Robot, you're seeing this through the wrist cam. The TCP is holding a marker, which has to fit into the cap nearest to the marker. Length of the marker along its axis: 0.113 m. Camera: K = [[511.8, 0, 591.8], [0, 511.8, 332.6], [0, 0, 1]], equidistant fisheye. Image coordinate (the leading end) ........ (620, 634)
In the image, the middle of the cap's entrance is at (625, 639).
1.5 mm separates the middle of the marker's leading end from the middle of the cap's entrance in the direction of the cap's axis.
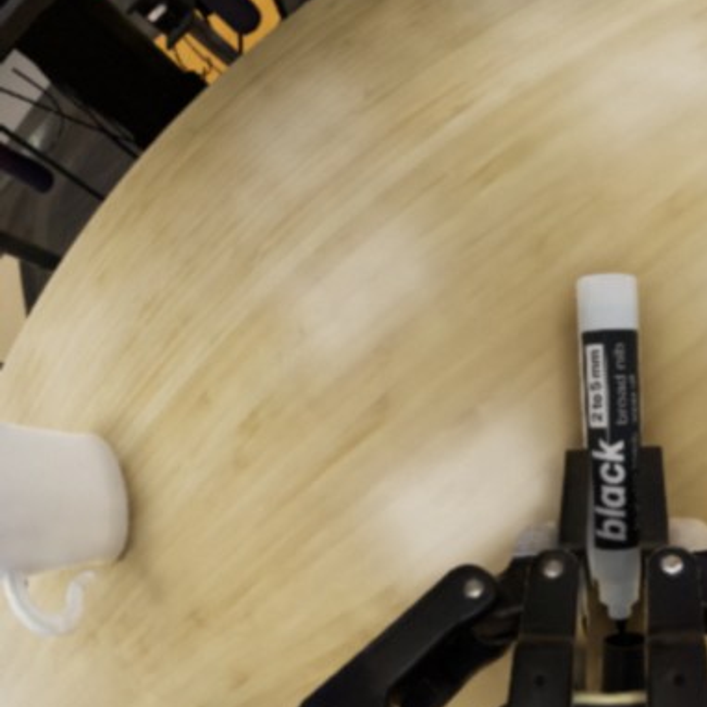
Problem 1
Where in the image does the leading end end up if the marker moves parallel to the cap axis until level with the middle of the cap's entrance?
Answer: (620, 638)
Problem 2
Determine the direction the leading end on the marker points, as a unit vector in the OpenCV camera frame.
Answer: [0.04, 0.99, -0.11]
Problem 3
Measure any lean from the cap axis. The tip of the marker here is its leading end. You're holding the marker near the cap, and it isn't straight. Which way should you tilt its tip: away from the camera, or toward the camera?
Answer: toward
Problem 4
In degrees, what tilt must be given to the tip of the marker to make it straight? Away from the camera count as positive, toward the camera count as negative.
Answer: -5°
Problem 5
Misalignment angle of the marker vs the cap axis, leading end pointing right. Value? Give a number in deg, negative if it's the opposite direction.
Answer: 0
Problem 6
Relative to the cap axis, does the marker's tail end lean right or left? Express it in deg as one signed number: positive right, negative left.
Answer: 0
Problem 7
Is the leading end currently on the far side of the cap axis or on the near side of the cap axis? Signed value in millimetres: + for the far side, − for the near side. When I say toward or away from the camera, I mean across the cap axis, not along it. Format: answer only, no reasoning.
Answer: +2
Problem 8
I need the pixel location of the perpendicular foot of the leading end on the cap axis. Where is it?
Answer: (625, 635)
